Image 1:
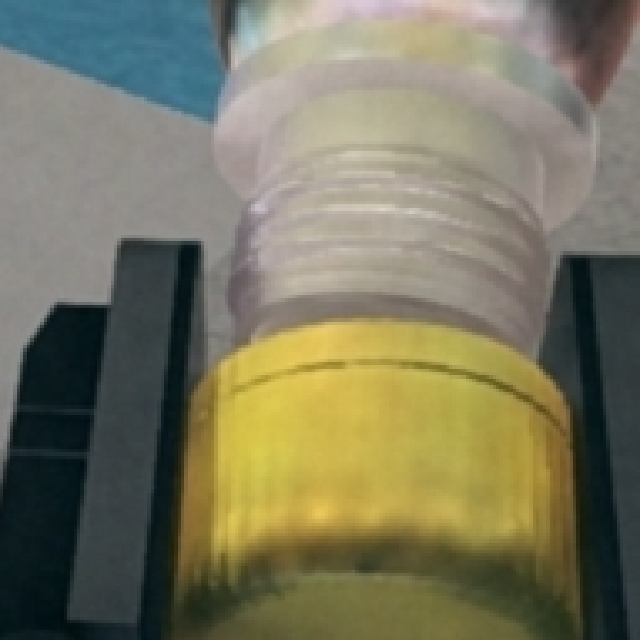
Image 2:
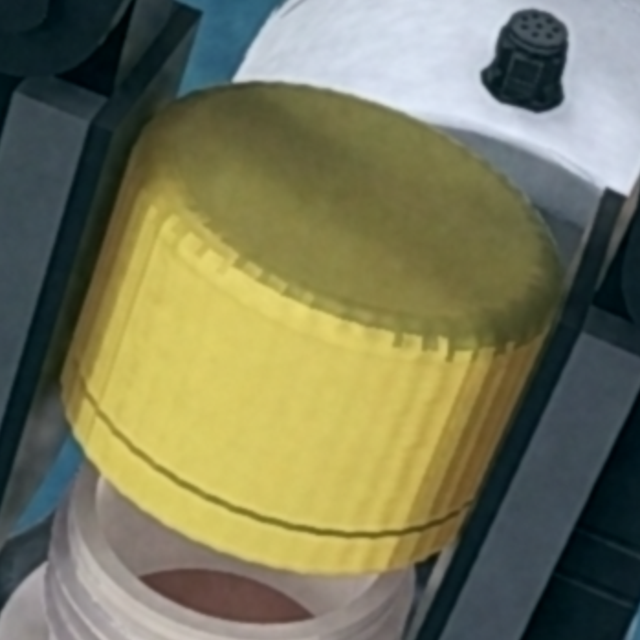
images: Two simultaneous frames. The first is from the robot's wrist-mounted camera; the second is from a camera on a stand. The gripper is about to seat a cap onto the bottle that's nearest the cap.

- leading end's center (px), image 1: [375, 421]
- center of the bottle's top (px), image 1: [379, 359]
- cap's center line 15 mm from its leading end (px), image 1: [374, 589]
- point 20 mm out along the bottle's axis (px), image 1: [352, 588]
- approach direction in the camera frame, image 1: [0.15, -0.90, 0.41]
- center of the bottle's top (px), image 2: [245, 514]
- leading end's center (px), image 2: [270, 438]
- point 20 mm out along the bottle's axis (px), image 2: [290, 313]
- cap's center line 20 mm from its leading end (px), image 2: [355, 213]
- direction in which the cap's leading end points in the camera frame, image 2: [-0.38, 0.72, 0.58]
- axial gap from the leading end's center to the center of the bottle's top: 6.4 mm
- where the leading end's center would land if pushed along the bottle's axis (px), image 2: [257, 499]
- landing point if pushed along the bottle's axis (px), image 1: [383, 350]
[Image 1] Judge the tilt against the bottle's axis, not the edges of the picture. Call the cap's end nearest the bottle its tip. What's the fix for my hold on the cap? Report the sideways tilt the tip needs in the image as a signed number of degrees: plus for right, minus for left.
5°
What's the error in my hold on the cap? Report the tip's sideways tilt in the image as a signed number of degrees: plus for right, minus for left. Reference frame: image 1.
-5°
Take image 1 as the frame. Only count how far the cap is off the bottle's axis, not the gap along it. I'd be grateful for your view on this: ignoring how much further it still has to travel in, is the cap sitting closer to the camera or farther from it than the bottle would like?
closer
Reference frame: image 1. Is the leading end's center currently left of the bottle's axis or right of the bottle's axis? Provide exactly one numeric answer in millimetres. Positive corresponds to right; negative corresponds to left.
0.3
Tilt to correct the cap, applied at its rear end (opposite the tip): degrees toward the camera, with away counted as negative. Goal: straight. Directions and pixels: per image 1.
-9°
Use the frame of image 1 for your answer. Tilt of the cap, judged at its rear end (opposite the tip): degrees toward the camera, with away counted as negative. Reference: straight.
9°
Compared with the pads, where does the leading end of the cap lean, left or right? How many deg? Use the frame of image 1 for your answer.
0 degrees
